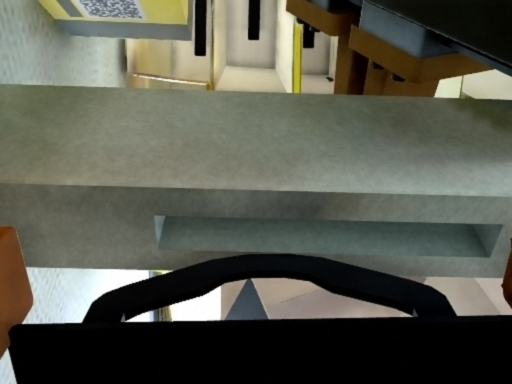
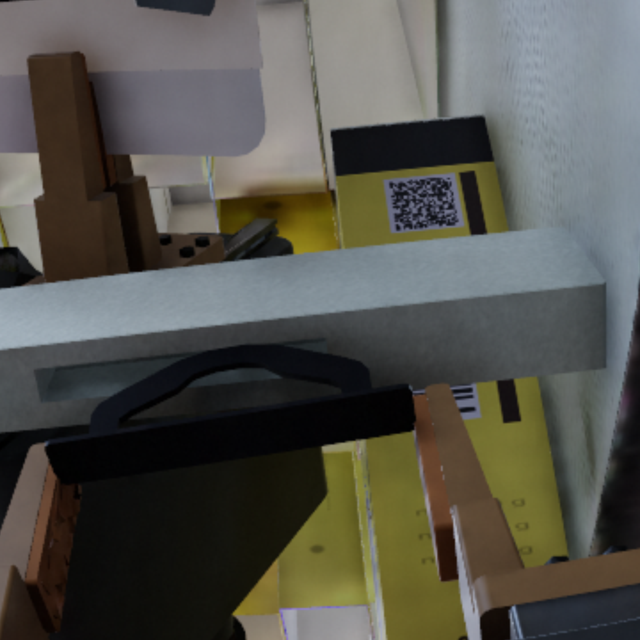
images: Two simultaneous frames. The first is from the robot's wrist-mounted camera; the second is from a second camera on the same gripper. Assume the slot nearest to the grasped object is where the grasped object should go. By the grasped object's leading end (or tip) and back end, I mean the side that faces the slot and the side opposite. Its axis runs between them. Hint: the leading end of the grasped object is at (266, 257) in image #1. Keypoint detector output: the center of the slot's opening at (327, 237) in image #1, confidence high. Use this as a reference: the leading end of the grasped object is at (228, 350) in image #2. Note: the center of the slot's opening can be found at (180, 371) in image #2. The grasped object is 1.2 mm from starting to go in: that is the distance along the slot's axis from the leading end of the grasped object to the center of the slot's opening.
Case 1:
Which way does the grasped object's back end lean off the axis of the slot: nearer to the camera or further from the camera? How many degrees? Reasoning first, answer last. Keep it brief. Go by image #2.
Leading end at (228, 350)
20 mm back along its center line: (229, 420)
If it were straight, that would be at (223, 397)
The difference has a component of 23.0 px further from the camera
At about 5.23 px/mm, that's 23.0 / 5.23 = 4.4 mm
Its back end leans asin(4.4 / 20) = 13° that way, so its leading end points nearer to the camera
Answer: 13° further

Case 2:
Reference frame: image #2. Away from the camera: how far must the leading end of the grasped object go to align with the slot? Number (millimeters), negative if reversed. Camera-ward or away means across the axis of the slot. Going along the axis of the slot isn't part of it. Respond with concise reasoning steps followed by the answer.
Image #2: leading end at (228, 350), slot at (180, 371)
Image #1: leading end at (266, 257), slot at (327, 237)
Let g be the gap along the axis, d the offset away from image #2's camera, and s the offset to the right in image #2
s ≈ 8.4 mm
In image #2 it looks -5.5 mm out along the axis: 0.43 g + 0.9 d - 0.04 s = -5.5
In image #1 it looks 1.7 mm out along the axis: 0.66 g - 0.65 d - 0.38 s = 1.7
Solving: g = 1.2 mm, d = -6.3 mm
Answer: 6.3

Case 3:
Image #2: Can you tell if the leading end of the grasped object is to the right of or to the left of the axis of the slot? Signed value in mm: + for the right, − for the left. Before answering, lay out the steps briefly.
Leading end at (228, 350), slot at (180, 371)
Gap along the axis ≈ 1.2 mm
Pushed straight in, it lands at (228, 347)
Its miss has a component of 44.8 px to the right
Scale that way ≈ 5.34 px/mm
Offset = 44.8 / 5.34 = 8.4 mm
Answer: 8.4

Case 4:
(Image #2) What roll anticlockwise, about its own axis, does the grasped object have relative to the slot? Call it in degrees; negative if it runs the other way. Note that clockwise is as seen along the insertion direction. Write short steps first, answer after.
Across its leading end, its midline runs from (181, 358) to (276, 342)
Matched to the slot, that would run from (180, 355) to (276, 344)
So it's rolled about 3° anticlockwise
Answer: 3

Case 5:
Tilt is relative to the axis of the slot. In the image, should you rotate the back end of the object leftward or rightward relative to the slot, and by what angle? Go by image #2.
Leftward, 4°

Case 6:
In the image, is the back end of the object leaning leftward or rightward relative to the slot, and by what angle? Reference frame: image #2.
Rightward, 4°

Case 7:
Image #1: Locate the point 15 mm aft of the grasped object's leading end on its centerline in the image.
(268, 311)

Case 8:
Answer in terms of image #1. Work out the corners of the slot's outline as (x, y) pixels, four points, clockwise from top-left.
(154, 215), (503, 224), (490, 257), (157, 249)

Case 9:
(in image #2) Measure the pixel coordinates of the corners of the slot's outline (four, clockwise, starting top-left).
(33, 369), (325, 337), (329, 372), (41, 403)

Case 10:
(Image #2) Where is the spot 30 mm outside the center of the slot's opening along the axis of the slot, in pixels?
(165, 447)

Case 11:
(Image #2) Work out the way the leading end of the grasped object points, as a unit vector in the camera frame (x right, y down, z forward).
[-0.04, -0.61, 0.79]

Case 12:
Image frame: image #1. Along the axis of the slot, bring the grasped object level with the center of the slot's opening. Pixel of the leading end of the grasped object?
(266, 252)

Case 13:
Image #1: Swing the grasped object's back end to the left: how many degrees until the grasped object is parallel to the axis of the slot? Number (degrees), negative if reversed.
1
